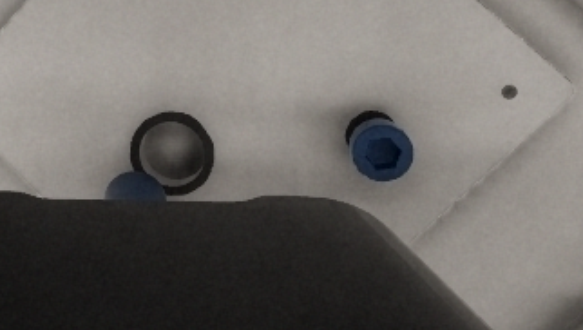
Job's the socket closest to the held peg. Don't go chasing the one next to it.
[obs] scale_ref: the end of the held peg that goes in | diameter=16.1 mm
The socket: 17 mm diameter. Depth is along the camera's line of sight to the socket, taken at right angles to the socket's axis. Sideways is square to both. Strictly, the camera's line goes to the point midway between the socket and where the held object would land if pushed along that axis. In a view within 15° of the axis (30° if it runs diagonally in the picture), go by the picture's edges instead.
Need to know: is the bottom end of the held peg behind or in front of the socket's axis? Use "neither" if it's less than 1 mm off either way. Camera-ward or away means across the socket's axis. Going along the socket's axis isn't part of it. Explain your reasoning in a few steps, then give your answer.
Leading end at (135, 200), socket at (171, 154)
Gap along the axis ≈ 3.5 mm
Pushed straight in, it lands at (137, 196)
Its miss has a component of 53.6 px away from the viewer
Scale that way ≈ 3.72 px/mm
Offset = 53.6 / 3.72 = 14.4 mm
Answer: behind

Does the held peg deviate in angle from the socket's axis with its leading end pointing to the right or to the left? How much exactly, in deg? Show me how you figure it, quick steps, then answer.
Leading end at (135, 200)
10 mm back along its center line: (134, 215)
If it were straight, that would be at (128, 211)
The difference has a component of 7.5 px to the right
At about 4.14 px/mm, that's 7.5 / 4.14 = 1.8 mm
Its tail end leans asin(1.8 / 10) = 10° that way, so its leading end points to the left
Answer: 10 deg left
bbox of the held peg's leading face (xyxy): [104, 170, 166, 229]
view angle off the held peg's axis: 21 deg
